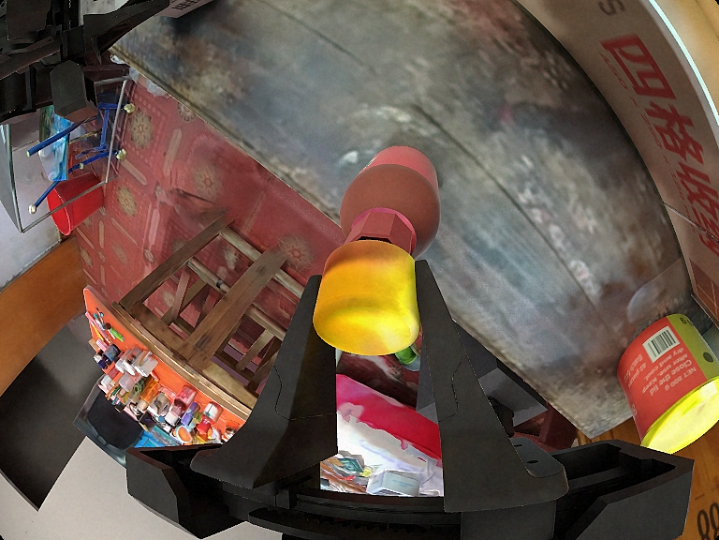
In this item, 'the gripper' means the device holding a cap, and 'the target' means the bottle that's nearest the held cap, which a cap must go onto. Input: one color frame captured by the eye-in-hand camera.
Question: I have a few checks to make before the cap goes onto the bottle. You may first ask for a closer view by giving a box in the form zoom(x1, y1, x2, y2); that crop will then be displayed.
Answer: zoom(250, 170, 440, 360)
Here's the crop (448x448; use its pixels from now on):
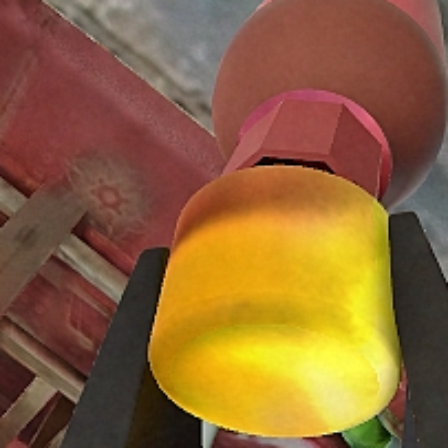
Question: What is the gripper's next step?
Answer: Tilt the cap's back end 9° to the left and 14° nearer to the camera, pivoting on its leading end. Shift the cap 2.6 mm further from the camera. Then guide it straight on.
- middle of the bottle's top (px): (292, 223)
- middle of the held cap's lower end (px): (287, 239)
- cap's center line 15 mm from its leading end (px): (279, 316)
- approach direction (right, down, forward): [0.20, -0.51, 0.84]
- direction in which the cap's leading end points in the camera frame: [0.10, -0.73, 0.68]
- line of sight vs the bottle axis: 31°
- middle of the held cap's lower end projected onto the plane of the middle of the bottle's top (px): (296, 211)
